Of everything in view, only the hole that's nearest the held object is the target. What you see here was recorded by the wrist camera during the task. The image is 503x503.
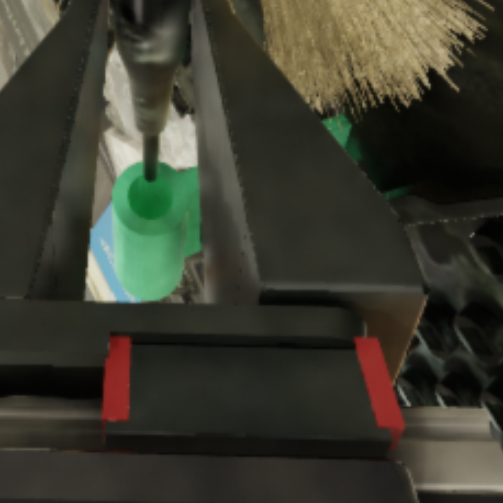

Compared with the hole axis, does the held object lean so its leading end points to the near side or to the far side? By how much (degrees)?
near side, 3°

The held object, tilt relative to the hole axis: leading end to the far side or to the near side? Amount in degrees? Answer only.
near side, 3°

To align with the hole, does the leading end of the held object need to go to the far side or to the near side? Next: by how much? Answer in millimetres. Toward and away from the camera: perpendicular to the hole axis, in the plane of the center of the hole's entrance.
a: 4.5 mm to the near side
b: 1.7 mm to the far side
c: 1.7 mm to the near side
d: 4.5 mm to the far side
a

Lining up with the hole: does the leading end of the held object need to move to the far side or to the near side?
near side

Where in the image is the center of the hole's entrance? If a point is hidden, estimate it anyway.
[150, 195]

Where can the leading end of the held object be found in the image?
[150, 174]

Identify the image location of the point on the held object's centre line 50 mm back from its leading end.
[151, 47]

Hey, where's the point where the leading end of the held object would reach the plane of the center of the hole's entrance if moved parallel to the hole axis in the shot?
[150, 180]

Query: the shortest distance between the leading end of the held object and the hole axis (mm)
4.5 mm
